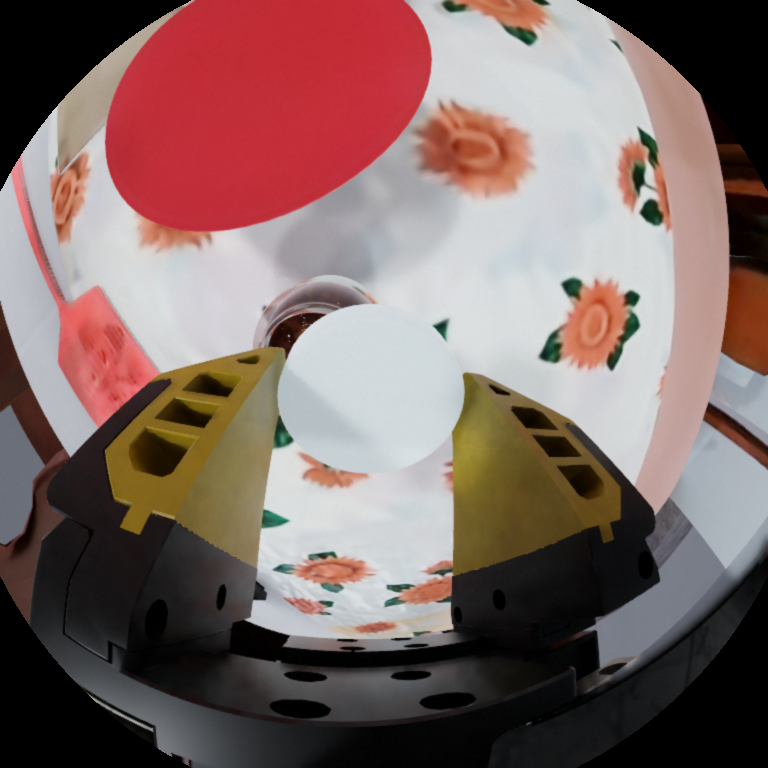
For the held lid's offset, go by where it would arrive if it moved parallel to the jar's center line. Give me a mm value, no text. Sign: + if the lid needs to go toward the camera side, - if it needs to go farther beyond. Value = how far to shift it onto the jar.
-7.7

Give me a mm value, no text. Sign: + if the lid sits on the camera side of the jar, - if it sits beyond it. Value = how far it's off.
7.7

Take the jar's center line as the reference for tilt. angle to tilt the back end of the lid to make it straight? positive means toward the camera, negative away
+5°

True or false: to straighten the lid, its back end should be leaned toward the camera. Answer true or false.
true

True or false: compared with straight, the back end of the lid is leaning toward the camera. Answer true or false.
false

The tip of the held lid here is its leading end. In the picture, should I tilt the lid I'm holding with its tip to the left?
No

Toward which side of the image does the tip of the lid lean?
Left

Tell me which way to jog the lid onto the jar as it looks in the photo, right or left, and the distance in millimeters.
Left, 21.4 millimeters
